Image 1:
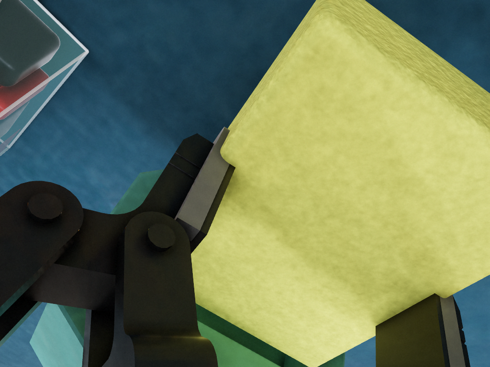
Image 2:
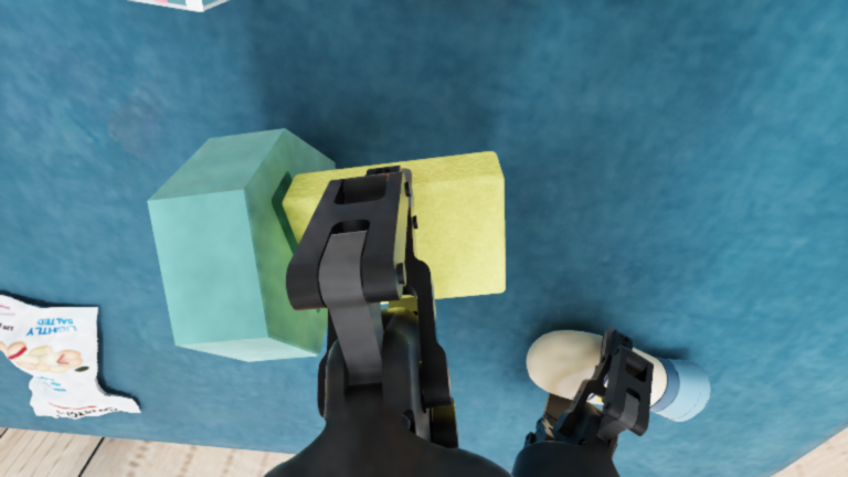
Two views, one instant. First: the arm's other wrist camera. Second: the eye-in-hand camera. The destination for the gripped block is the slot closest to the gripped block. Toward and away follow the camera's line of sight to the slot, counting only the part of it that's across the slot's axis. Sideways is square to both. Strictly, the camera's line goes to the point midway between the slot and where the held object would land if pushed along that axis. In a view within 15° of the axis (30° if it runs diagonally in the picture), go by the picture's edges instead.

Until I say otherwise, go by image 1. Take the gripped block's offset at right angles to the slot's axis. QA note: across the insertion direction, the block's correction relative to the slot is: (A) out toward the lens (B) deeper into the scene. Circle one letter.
A

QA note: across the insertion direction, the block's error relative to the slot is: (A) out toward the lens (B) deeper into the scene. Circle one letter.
B

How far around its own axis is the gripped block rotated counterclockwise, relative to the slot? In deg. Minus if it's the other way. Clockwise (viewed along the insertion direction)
0
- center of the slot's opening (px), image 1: (230, 296)
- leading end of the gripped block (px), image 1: (237, 292)
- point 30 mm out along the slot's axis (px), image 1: (275, 255)
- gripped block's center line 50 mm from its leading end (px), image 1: (323, 215)
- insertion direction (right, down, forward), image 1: [-0.48, 0.59, 0.65]
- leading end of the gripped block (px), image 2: (308, 245)
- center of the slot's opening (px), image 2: (303, 245)
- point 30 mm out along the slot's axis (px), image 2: (361, 239)
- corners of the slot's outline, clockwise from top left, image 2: (288, 168), (328, 278), (318, 315), (270, 200)
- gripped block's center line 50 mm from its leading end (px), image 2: (405, 235)
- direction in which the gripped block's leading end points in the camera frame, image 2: [-0.99, 0.10, 0.07]
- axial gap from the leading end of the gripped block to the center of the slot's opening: 1.6 mm
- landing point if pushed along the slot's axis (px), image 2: (305, 246)
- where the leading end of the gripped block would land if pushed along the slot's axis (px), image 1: (235, 294)

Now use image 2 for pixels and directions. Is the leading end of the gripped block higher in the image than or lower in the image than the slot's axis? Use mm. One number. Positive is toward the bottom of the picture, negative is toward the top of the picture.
0.3
